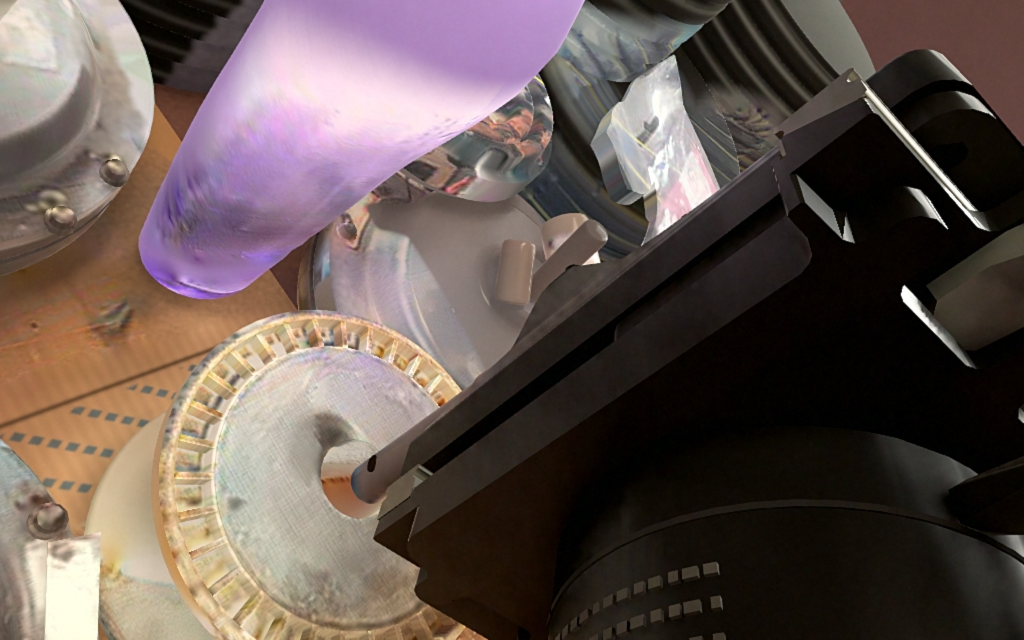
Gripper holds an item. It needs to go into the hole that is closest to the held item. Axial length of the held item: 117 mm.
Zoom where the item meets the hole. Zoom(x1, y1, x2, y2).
zoom(280, 400, 450, 570)
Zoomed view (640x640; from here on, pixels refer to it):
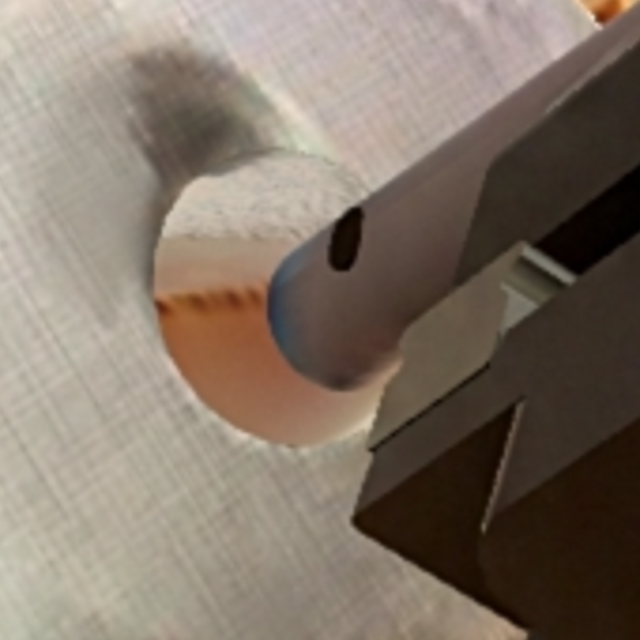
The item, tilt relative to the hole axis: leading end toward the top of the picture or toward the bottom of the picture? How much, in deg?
4 degrees down
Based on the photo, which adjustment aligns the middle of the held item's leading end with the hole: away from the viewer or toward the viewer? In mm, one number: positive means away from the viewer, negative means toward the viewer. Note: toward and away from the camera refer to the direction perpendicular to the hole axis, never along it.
-0.6
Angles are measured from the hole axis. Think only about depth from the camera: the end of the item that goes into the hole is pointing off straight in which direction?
Toward the camera
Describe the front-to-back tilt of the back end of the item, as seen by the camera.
Leaning away from the camera
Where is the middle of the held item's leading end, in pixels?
(334, 317)
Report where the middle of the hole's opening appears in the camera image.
(292, 294)
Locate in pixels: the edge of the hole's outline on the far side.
(403, 234)
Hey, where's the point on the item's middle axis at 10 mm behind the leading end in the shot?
(392, 277)
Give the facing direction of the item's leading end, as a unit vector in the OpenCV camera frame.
[-0.62, 0.48, 0.61]
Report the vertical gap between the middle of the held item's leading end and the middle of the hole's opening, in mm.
3.2
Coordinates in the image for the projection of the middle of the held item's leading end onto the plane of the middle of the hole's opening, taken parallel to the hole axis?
(315, 327)
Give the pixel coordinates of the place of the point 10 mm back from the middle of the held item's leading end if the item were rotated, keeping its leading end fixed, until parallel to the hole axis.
(393, 285)
